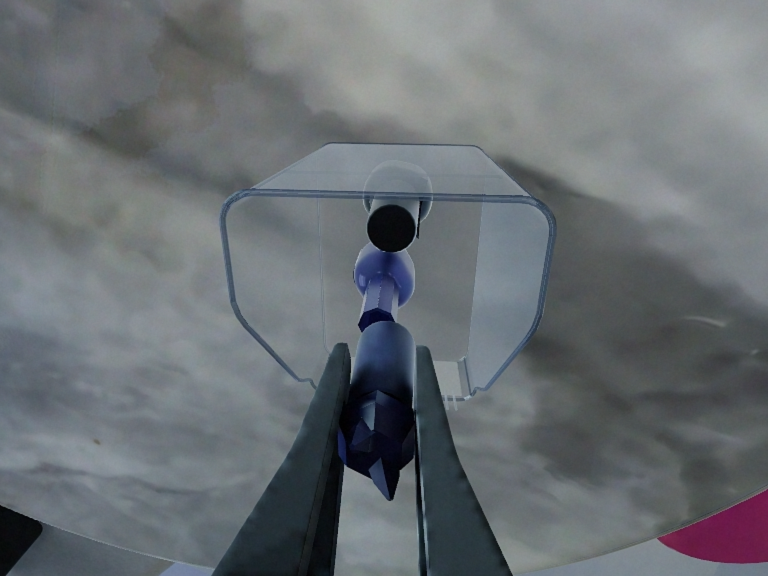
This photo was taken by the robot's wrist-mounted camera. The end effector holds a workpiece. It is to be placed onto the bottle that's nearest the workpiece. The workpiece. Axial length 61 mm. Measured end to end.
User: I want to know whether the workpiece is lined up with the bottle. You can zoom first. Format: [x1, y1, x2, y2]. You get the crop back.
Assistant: [280, 270, 510, 500]
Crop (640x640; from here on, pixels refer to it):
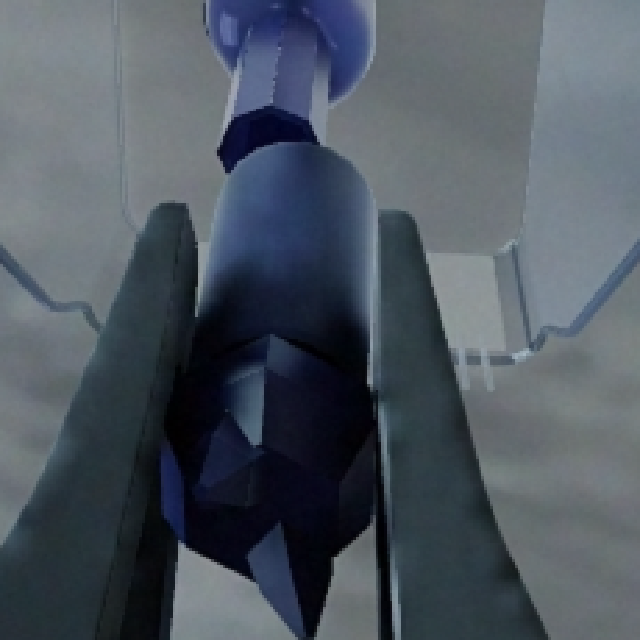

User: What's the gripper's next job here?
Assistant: Shift the workpiece 4.8 mm left and 4.9 mm farther from the camera. Then guide it straight on.
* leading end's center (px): (296, 211)
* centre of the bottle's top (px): (270, 153)
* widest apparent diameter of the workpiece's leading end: 159 px
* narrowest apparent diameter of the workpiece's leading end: 138 px
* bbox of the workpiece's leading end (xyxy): [218, 140, 375, 279]
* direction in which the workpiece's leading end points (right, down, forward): [0.06, -0.37, 0.93]
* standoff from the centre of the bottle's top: 23.5 mm
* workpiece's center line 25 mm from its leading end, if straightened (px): (282, 327)
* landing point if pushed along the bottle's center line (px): (306, 129)
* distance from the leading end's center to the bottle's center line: 6.9 mm
